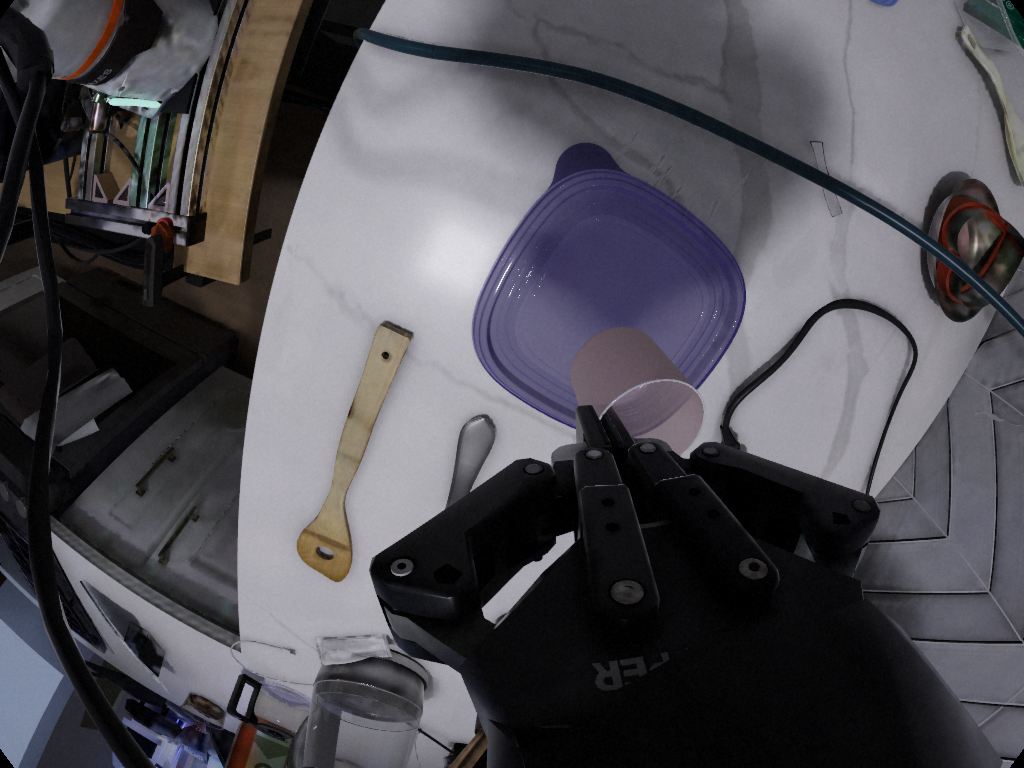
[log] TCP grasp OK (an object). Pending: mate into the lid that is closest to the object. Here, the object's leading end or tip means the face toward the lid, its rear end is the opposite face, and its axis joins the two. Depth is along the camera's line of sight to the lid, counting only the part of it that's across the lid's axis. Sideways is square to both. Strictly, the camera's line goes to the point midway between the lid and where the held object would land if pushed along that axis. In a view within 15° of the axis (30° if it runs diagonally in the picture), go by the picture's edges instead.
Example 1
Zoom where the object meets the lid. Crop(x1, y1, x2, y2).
crop(370, 20, 860, 510)
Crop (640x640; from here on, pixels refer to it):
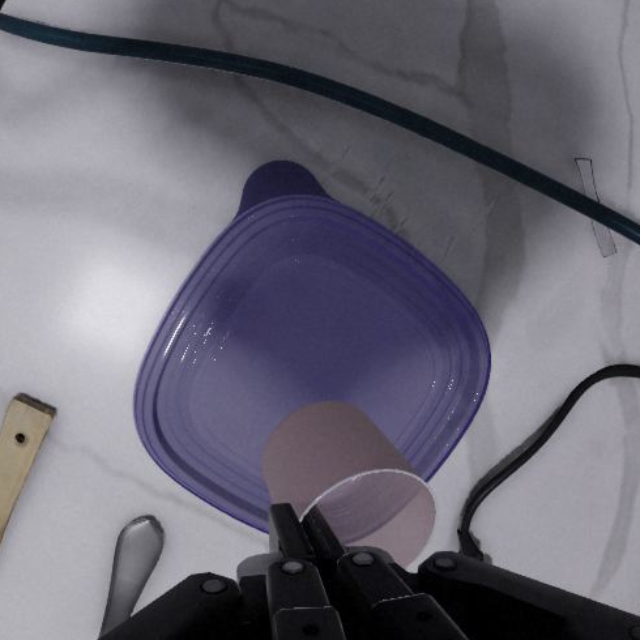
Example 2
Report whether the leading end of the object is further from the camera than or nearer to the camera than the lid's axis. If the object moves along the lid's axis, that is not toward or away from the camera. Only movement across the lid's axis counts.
Nearer
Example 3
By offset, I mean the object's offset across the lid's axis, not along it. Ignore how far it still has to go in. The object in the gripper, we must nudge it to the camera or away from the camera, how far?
Away from the camera, 14 mm.
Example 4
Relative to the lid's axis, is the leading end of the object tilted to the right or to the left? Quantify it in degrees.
Left, 1.7°
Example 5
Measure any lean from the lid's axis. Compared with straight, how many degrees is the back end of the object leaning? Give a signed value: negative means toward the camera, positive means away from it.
+9.7°
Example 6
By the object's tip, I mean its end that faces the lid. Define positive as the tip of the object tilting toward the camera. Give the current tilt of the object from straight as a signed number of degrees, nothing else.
9.7
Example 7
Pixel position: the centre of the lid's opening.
[324, 393]
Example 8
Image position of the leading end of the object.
[319, 452]
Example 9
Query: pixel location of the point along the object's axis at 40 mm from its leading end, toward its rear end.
[357, 520]
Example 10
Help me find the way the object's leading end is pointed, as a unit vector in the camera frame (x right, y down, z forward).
[-0.11, -0.55, 0.83]
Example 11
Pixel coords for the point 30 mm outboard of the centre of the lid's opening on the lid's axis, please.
[338, 415]
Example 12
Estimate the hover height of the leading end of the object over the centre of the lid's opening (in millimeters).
78 mm
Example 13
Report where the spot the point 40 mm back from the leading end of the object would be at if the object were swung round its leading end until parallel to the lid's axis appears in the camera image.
[345, 507]
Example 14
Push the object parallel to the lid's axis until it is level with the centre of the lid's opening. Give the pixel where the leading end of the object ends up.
[286, 385]
